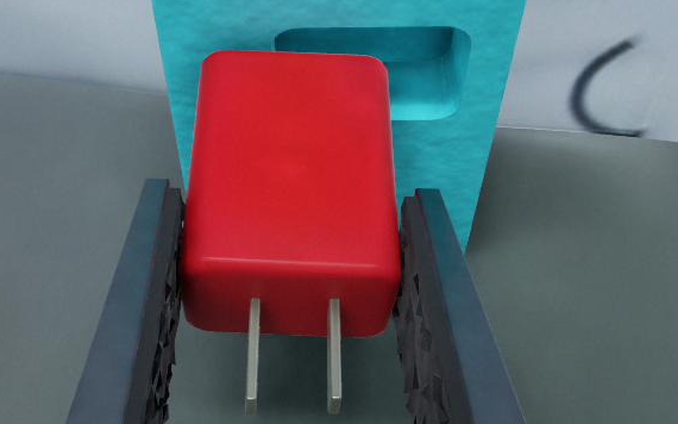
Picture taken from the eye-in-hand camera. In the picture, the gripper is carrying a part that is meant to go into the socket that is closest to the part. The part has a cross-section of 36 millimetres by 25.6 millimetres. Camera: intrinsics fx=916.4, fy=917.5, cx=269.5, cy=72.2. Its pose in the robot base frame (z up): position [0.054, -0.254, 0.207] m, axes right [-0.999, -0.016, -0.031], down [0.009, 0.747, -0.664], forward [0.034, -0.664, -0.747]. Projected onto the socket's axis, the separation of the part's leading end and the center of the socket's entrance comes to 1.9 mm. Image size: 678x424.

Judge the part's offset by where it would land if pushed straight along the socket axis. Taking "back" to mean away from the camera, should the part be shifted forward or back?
forward

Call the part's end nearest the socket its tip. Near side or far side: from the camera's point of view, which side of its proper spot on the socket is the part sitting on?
Far side

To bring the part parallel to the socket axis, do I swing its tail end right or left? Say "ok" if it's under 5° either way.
ok

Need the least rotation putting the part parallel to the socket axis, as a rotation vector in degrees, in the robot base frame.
[1, 0, 1]

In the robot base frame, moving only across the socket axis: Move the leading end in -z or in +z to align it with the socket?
+z

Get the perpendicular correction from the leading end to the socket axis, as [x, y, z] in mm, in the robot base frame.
[-15.2, 0.0, 2.0]

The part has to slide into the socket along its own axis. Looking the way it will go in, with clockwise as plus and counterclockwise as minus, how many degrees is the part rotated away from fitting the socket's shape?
+3°
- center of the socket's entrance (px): [368, 76]
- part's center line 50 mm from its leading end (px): [287, 326]
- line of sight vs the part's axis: 50°
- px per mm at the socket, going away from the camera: 3.3
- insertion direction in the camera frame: [0.02, -0.75, 0.66]
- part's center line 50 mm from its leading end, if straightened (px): [292, 323]
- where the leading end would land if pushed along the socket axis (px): [292, 83]
